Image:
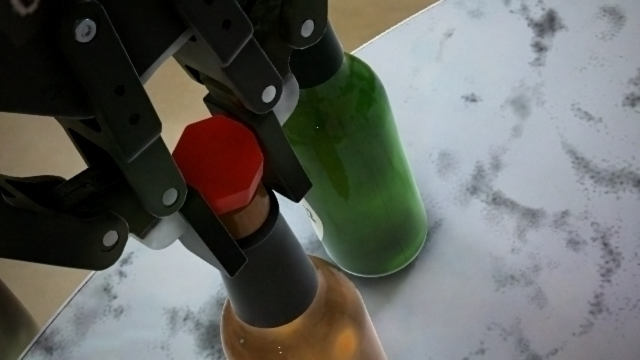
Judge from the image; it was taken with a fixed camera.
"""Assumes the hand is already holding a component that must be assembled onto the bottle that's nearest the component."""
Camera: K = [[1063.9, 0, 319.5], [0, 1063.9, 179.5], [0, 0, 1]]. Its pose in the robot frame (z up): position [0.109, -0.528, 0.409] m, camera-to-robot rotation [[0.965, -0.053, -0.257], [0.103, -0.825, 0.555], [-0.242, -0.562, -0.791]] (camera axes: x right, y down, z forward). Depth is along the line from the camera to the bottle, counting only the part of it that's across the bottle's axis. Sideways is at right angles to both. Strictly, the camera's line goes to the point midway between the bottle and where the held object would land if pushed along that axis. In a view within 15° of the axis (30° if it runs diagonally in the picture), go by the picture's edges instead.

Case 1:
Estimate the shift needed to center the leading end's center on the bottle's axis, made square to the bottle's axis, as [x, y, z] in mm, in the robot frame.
[-0.4, 0.2, 0.0]
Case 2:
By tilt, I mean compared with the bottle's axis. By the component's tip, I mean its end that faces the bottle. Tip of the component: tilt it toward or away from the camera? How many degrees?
Toward, 25°
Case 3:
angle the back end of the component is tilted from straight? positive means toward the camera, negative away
+25°
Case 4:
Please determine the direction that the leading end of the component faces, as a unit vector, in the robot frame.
[-0.34, 0.27, -0.90]
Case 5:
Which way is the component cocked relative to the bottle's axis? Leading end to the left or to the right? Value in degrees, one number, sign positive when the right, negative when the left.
-8
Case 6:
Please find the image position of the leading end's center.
[216, 172]
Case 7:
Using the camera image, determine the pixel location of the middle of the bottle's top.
[224, 188]
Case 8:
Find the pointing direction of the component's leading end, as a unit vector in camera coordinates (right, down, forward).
[-0.09, 0.30, 0.95]
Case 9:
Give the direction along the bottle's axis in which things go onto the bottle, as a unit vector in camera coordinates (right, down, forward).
[0.24, 0.56, 0.79]
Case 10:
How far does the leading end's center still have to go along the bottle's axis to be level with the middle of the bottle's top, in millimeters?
8.2 mm
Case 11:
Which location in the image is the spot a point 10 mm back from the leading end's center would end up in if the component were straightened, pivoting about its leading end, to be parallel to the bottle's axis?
[204, 151]
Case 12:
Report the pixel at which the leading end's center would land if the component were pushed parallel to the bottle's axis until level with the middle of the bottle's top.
[225, 189]
